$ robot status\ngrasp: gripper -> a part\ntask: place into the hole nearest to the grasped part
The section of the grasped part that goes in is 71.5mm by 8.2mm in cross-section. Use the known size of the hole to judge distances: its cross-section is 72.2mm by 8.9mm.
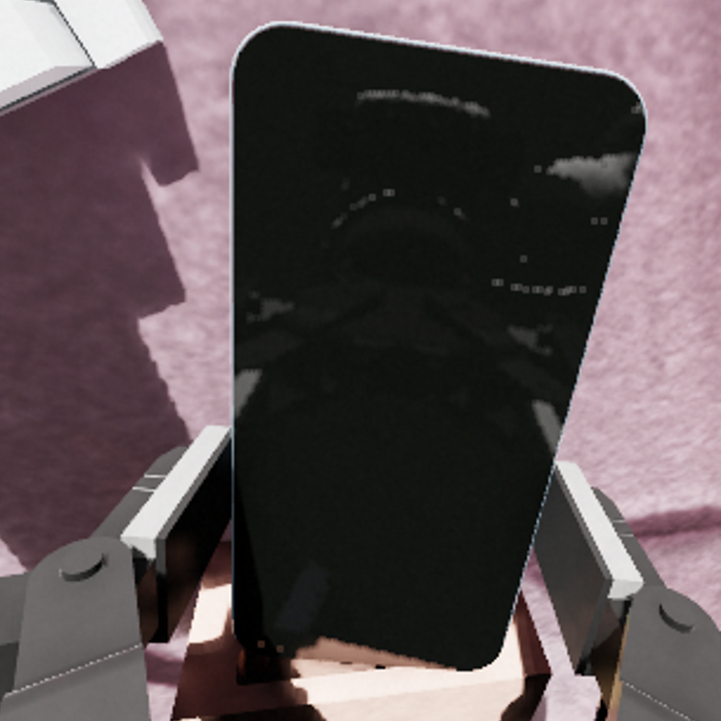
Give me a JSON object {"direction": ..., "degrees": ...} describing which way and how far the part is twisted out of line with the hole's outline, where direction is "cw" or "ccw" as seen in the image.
{"direction": "cw", "degrees": 10}
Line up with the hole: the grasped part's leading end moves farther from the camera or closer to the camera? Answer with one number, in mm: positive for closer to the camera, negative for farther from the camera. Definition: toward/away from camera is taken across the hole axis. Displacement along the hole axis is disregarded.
-0.5
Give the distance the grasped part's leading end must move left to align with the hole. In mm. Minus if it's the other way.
-2.4
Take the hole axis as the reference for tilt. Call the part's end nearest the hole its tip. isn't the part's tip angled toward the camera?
yes
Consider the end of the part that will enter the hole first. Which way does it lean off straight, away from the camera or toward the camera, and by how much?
Toward the camera, 7°
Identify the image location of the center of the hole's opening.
(375, 652)
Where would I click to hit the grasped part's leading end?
(366, 651)
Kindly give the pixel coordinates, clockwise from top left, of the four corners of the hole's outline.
(239, 649), (493, 623), (502, 654), (234, 686)
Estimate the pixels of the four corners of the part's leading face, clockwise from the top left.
(257, 628), (474, 646), (478, 675), (248, 657)
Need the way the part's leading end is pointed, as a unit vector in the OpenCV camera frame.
[-0.14, 0.93, 0.35]
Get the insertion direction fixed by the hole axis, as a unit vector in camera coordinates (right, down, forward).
[-0.13, 0.88, 0.46]
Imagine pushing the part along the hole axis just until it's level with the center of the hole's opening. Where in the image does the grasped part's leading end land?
(366, 652)
